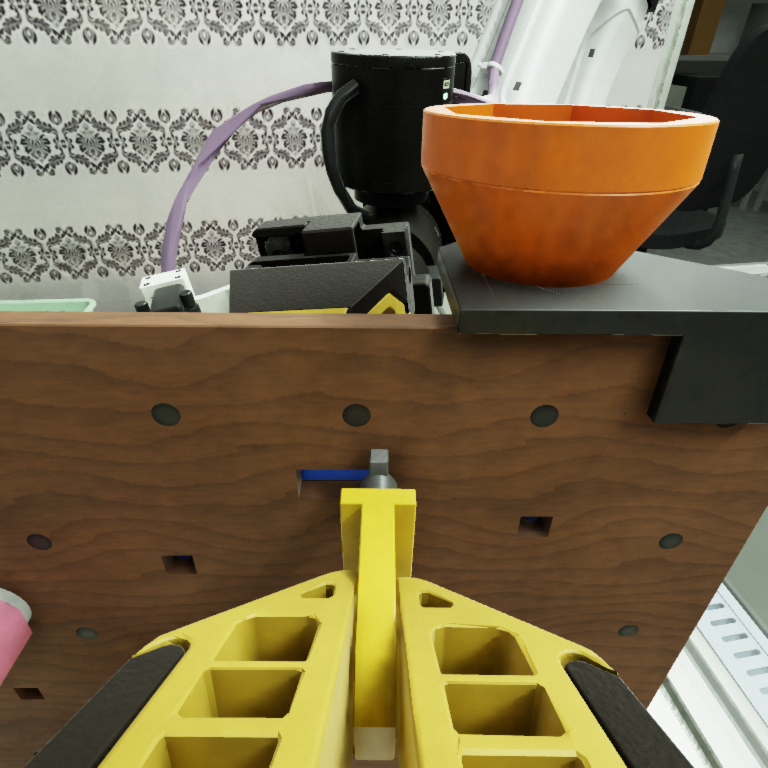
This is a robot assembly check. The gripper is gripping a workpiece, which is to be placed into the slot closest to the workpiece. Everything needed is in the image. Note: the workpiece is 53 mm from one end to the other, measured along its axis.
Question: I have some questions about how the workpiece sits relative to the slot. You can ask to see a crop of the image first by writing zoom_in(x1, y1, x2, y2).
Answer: zoom_in(230, 380, 600, 750)
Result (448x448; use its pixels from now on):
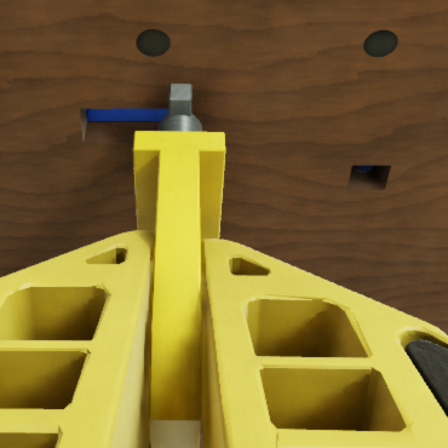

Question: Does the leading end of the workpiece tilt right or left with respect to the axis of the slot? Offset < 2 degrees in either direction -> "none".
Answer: none

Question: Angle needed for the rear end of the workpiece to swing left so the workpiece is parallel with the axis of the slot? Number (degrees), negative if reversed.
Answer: -1

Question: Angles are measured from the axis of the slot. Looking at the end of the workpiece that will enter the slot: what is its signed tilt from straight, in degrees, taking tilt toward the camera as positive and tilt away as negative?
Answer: 3°

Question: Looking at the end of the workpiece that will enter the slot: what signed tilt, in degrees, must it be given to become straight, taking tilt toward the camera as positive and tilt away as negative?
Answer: -3°

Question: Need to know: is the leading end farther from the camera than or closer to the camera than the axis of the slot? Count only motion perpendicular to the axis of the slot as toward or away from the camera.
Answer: closer

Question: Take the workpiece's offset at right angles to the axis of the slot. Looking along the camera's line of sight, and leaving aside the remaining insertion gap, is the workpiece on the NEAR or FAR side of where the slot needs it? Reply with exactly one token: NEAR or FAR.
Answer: NEAR

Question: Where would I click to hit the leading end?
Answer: [180, 114]

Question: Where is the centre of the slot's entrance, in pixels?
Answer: [128, 126]

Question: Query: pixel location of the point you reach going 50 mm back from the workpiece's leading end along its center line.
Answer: [175, 415]

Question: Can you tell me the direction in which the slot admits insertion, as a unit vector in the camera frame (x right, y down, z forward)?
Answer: [-0.01, -0.55, 0.83]

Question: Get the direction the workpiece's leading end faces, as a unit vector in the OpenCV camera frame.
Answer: [0.00, -0.60, 0.80]

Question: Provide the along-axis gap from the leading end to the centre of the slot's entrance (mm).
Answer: 2.1 mm

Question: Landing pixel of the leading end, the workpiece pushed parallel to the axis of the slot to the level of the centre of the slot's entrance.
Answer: [180, 106]
